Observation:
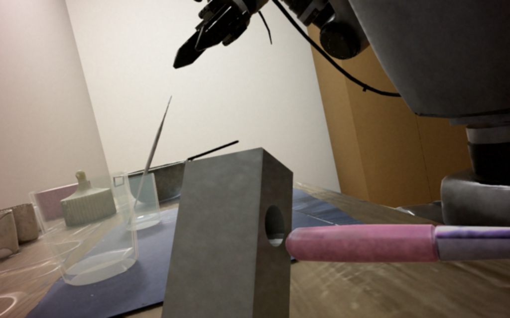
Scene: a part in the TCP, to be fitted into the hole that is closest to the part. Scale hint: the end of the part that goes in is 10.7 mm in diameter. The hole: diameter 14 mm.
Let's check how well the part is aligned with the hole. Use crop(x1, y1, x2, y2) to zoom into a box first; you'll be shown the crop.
crop(230, 118, 430, 318)
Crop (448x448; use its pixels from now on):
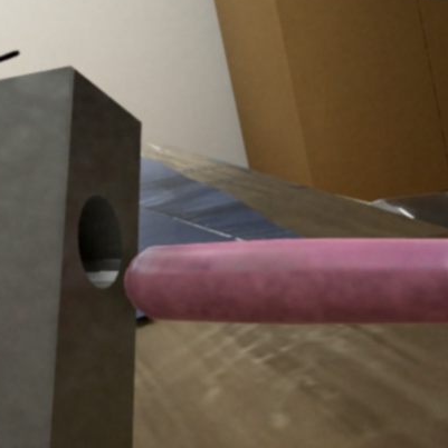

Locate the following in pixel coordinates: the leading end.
(130, 283)

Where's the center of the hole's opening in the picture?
(100, 241)

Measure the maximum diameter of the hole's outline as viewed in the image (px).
93

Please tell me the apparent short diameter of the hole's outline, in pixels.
43

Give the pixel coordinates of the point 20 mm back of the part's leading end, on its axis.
(266, 282)

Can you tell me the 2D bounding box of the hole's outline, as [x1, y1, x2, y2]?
[77, 195, 121, 288]

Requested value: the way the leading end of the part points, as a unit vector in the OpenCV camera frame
[-0.86, 0.12, 0.50]

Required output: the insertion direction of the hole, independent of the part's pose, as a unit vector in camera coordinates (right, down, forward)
[-0.86, 0.15, 0.49]

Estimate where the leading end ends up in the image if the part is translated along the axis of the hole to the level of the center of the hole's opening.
(98, 284)

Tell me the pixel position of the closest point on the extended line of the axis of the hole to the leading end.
(132, 238)

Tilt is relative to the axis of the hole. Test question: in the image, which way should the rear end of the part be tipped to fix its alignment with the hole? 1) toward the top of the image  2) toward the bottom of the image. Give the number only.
1

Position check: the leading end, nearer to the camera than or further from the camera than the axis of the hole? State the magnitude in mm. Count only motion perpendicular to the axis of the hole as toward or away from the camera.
1.7 mm nearer

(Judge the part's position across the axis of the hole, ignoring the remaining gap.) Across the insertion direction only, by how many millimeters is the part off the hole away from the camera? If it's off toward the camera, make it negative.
-1.7 mm
